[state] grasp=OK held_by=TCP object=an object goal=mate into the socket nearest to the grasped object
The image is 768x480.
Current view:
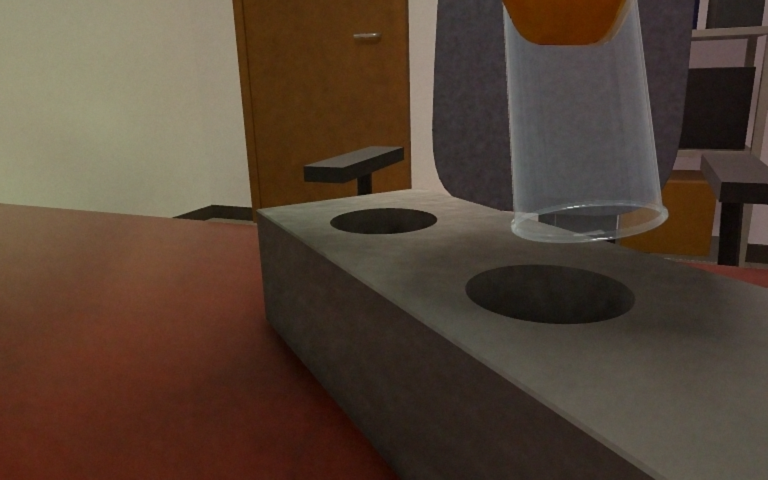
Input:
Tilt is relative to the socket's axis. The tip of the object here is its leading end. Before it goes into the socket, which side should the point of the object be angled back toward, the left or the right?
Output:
It should be angled back toward the left.

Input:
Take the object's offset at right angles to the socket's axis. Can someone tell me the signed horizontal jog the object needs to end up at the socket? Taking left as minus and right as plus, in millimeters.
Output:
-7.2 mm

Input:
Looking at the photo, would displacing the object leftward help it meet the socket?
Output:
Yes

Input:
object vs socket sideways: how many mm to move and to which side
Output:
7.2 mm, left

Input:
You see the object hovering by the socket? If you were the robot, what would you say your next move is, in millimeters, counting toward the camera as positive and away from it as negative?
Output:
+4.6 mm
